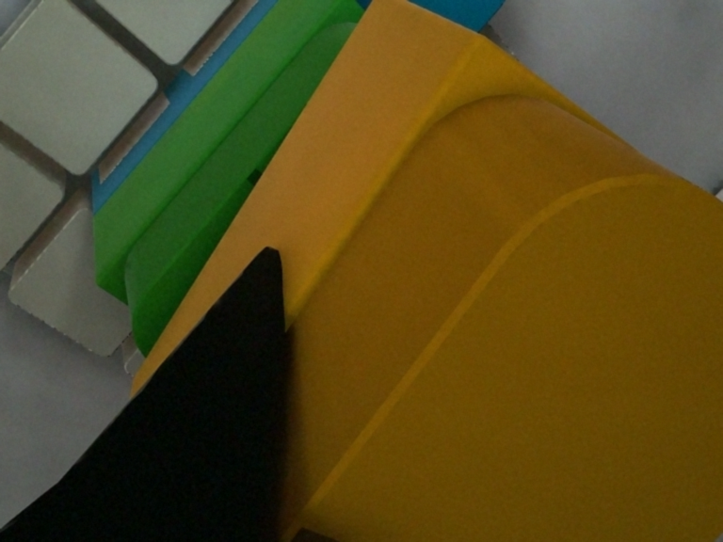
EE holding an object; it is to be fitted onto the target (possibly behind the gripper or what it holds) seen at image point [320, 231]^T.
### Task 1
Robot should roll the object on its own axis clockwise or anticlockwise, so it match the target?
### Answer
clockwise
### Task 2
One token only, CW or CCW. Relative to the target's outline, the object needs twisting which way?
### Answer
CW
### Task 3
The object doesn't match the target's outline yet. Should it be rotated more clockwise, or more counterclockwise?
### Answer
It should be rotated more clockwise.
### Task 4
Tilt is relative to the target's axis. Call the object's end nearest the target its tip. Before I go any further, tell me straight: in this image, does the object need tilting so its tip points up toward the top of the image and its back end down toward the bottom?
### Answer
No
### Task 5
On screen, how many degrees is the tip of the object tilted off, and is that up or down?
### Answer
4°, up
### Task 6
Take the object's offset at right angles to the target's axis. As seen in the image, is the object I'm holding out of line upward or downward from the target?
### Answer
downward
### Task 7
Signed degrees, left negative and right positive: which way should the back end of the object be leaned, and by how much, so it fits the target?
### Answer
+10°
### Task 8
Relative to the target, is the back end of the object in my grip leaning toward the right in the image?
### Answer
No
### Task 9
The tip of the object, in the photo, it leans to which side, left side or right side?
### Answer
right
